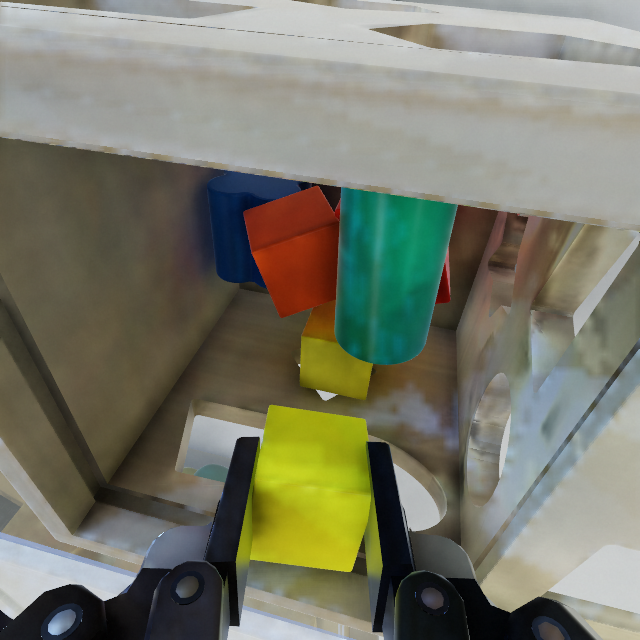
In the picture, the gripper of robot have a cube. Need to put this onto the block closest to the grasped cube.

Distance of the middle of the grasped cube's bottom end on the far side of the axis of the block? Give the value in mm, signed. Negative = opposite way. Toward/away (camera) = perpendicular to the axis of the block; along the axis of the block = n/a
-5.2

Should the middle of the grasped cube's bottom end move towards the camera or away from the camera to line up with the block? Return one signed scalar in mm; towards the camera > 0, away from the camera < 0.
-5.2

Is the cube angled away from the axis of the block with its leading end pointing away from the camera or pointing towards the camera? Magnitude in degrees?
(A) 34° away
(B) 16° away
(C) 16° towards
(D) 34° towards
B

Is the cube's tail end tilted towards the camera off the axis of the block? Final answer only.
Yes

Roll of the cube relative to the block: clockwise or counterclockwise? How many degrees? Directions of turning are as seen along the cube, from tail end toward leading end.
Clockwise, 5°

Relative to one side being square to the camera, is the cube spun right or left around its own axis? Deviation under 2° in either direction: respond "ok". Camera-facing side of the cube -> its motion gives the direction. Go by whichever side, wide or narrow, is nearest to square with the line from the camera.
Right

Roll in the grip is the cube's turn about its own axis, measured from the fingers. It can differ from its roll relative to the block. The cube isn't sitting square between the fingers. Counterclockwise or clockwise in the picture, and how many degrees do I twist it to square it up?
Counterclockwise, 7°

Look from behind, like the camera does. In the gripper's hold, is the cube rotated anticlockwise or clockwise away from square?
It's rotated clockwise by 7 degrees.

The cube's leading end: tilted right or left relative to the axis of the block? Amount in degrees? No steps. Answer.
Left, 9°

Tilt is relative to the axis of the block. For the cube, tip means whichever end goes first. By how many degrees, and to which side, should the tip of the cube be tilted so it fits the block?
9° to the right
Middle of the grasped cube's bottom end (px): (310, 447)
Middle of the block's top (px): (334, 370)
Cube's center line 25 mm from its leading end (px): (306, 514)
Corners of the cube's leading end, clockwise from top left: (269, 403), (366, 417), (346, 488), (258, 475)
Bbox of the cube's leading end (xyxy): [258, 403, 366, 488]
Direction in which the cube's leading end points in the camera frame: [0.01, -0.43, 0.90]
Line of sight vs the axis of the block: 47°
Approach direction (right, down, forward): [0.23, -0.61, 0.76]

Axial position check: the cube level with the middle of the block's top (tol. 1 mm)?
No
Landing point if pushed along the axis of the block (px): (335, 360)
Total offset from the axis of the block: 5.3 mm
